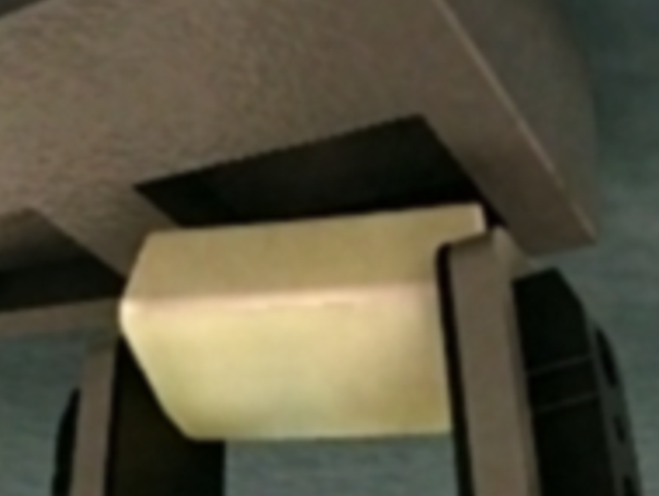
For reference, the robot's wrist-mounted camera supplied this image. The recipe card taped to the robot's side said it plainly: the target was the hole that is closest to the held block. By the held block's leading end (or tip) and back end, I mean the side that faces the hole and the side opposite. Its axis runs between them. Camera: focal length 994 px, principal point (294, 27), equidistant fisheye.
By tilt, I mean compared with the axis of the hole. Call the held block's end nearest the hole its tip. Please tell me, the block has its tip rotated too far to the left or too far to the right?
Too far to the right.

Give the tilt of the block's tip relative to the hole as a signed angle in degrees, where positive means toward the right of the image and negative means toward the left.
+2°

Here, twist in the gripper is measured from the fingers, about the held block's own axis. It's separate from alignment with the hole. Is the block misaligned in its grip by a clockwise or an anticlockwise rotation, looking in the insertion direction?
Clockwise

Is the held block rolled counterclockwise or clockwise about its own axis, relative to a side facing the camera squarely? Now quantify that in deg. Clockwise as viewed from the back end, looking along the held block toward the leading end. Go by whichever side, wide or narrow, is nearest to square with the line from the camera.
counterclockwise, 20 deg

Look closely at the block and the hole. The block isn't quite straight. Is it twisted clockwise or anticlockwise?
clockwise

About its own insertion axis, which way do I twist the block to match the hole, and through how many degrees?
Counterclockwise, through 15 degrees.

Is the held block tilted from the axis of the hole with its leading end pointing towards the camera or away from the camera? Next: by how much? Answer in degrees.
away, 18 deg

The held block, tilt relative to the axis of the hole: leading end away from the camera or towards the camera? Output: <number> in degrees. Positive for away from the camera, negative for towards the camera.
+18
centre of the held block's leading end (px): (331, 284)
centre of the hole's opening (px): (318, 208)
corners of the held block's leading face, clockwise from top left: (151, 224), (479, 194), (503, 335), (207, 354)
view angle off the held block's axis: 46 deg
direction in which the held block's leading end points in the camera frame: [0.15, -0.50, 0.85]
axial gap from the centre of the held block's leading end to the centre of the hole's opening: 11.3 mm
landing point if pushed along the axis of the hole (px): (340, 209)
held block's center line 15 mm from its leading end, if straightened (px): (317, 393)
